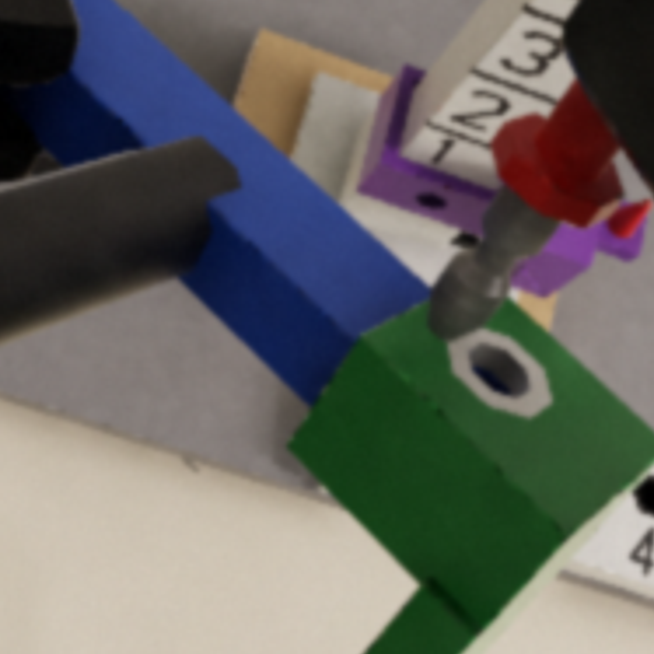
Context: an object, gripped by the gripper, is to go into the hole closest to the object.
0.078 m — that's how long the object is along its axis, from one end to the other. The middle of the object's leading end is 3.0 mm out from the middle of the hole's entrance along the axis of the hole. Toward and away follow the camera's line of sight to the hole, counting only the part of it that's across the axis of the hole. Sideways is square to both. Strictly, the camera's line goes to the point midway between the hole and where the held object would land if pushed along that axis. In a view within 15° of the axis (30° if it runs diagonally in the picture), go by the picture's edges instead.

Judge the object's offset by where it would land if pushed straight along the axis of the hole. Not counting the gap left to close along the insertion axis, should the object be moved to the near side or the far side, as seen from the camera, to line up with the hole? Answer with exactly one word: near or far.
far

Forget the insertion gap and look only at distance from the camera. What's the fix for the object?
Move it away from the camera.

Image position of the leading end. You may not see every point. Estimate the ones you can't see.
[441, 330]

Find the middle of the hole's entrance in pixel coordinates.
[498, 370]

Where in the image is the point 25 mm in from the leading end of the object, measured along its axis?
[589, 124]

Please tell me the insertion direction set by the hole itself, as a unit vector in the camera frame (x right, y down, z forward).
[-0.43, 0.69, 0.59]

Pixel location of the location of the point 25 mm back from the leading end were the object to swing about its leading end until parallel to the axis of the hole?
[591, 125]

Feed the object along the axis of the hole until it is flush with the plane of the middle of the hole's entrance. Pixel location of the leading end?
[425, 352]

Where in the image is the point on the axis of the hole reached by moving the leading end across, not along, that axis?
[515, 350]
